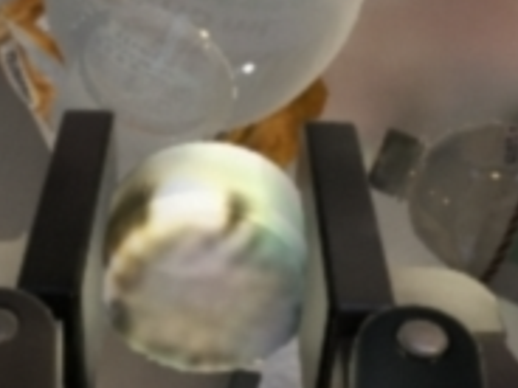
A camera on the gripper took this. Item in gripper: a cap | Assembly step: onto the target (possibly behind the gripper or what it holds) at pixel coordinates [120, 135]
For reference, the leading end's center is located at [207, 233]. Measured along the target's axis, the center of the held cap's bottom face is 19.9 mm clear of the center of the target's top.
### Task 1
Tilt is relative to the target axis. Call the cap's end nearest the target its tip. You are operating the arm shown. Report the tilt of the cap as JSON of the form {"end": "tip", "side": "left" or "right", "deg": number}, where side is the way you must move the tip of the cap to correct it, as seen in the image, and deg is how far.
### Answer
{"end": "tip", "side": "right", "deg": 7.1}
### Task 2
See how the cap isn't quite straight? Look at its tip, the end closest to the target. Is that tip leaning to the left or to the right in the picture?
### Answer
Left
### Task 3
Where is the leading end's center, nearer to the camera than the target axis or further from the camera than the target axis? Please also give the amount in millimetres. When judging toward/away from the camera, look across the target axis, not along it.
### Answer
Nearer, 11.9 mm
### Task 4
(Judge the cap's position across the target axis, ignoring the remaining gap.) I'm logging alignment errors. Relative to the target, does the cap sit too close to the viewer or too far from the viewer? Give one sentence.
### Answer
It sits too close to the viewer.
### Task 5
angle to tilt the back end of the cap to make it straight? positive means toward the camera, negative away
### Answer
-23.0°
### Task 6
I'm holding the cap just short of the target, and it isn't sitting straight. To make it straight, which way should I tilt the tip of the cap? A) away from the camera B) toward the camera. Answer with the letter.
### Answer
B
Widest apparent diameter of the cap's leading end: 204 px
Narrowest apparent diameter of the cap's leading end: 171 px
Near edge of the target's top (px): [137, 84]
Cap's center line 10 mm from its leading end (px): [205, 276]
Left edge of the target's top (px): [49, 105]
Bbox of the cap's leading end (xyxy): [105, 142, 308, 313]
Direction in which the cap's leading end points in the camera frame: [-0.03, -0.40, 0.91]
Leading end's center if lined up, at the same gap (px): [74, 231]
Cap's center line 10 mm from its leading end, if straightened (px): [186, 293]
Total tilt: 24.0°
